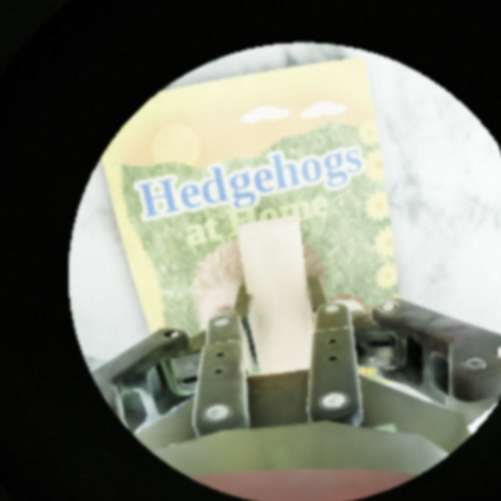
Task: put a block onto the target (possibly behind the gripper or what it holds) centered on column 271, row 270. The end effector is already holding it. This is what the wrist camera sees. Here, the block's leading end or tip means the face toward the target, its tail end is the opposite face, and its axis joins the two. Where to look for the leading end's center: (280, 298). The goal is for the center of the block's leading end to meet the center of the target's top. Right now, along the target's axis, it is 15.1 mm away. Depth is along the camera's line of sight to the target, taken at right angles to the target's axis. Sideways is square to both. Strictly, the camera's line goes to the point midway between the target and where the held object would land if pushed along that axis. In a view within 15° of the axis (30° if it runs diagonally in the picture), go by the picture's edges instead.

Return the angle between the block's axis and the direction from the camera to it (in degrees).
23
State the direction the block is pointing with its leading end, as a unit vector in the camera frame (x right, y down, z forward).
[-0.01, -0.09, 1.00]
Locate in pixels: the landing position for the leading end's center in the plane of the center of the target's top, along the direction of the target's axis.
(273, 286)
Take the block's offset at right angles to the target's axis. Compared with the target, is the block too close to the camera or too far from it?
Too far
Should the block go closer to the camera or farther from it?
Closer
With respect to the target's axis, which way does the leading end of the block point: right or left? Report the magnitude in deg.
11 degrees right
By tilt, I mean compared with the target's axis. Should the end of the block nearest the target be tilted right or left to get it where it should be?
left
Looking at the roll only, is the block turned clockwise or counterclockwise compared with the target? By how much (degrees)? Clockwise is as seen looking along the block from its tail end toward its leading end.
4 degrees clockwise
